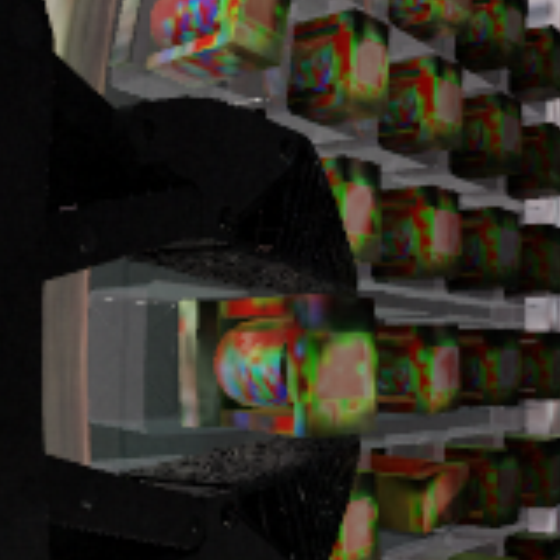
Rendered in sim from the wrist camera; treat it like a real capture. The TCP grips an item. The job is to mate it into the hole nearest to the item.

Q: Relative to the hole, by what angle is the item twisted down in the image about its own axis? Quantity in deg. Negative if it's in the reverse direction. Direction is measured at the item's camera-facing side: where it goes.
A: 2
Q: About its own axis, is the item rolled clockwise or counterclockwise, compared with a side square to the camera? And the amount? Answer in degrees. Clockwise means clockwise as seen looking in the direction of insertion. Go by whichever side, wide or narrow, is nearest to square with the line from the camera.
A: Counterclockwise, 2°
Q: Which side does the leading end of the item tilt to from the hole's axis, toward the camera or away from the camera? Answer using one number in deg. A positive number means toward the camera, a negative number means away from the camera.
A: -11
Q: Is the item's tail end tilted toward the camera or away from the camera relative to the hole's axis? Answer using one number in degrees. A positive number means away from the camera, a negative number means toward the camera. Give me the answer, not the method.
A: -11
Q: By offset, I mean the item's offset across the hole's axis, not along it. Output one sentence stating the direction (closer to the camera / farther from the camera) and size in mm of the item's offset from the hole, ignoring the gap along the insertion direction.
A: The item is 4.8 mm farther from the camera.
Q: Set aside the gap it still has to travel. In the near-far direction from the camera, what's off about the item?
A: It's too far from the camera.
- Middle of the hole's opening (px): [202, 360]
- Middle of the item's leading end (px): [225, 362]
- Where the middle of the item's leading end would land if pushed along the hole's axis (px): [215, 362]
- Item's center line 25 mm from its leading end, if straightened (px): [290, 364]
